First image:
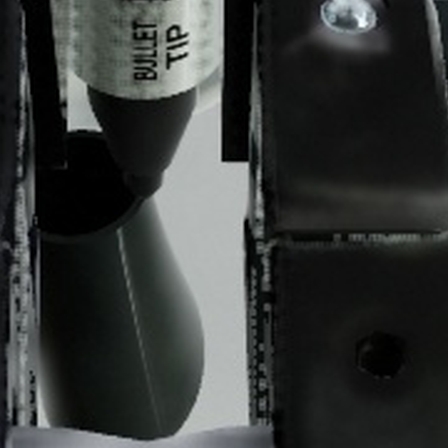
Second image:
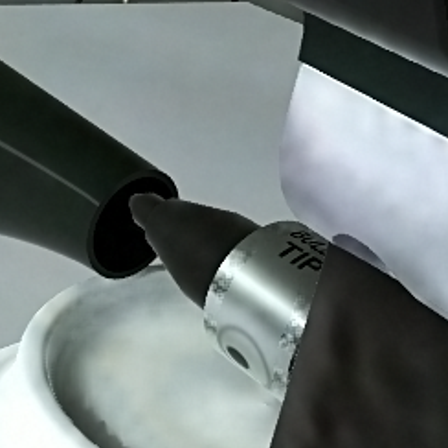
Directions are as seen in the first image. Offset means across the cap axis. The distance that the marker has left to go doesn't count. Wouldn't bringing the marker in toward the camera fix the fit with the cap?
No

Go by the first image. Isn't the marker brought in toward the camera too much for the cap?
Yes

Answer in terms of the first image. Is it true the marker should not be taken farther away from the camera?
No

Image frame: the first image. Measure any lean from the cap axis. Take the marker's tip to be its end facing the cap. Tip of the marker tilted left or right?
Left

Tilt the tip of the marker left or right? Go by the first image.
Right

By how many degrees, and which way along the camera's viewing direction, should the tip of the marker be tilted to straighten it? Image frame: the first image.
2.8° toward the camera

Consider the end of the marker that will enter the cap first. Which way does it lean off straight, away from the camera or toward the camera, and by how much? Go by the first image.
Away from the camera, 2.8°

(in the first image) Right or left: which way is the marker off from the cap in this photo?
It's off to the right.
